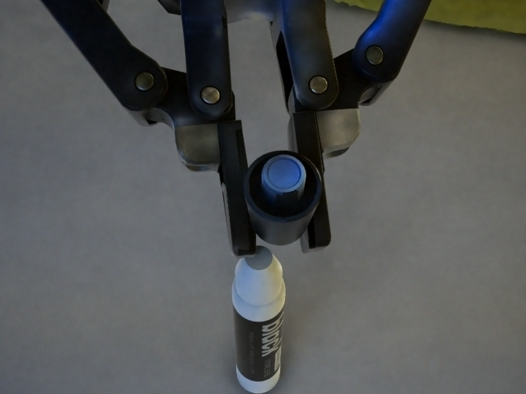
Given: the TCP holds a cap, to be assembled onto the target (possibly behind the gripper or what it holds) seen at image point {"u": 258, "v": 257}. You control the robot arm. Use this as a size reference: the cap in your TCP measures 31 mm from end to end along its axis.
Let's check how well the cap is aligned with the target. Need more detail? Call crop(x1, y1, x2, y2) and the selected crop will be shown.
crop(190, 120, 350, 280)
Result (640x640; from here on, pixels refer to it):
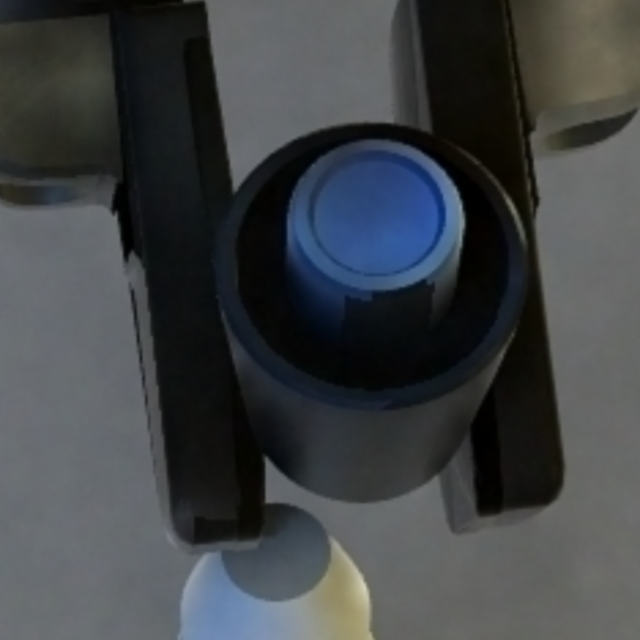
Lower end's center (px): (358, 399)
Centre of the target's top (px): (276, 551)
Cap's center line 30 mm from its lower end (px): (376, 217)
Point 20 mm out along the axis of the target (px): (276, 416)
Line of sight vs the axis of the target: 26°
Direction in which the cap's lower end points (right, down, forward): [-0.01, 0.38, 0.92]
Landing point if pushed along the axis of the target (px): (352, 510)
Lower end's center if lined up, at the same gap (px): (276, 442)
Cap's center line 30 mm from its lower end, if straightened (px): (373, 147)
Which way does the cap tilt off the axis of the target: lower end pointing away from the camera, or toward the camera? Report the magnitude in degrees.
Away, 9°
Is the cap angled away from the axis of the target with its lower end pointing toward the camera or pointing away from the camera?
Away
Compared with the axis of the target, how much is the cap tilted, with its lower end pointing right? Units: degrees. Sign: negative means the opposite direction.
-1
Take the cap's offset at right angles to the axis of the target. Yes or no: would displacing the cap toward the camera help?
Yes
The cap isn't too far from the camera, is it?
Yes, it is.
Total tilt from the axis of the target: 9°
